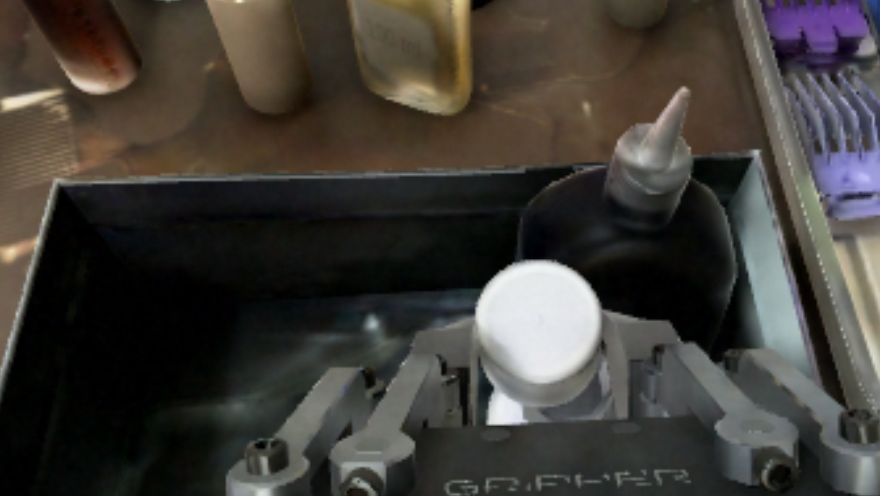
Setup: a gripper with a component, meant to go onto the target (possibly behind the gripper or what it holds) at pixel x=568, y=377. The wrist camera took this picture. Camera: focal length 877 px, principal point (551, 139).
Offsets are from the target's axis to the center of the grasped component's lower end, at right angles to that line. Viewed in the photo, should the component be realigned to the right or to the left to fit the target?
Right
